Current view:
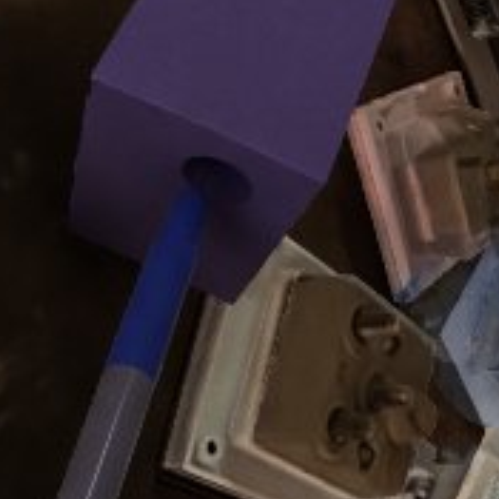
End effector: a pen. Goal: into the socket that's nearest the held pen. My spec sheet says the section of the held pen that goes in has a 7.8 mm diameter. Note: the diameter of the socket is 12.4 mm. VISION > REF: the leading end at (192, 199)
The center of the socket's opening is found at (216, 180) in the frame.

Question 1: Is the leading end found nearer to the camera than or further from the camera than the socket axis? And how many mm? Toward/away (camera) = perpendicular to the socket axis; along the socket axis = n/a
Further, 3.7 mm
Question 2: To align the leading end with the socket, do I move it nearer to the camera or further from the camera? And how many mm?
Nearer, 3.7 mm
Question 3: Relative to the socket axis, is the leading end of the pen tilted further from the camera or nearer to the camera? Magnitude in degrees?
Further, 12°
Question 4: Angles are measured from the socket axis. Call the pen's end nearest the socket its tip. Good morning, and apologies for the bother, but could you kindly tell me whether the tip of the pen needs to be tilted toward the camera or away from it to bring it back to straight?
Toward
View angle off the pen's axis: 48°
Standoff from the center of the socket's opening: 3.2 mm
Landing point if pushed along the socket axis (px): (199, 185)
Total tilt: 13°
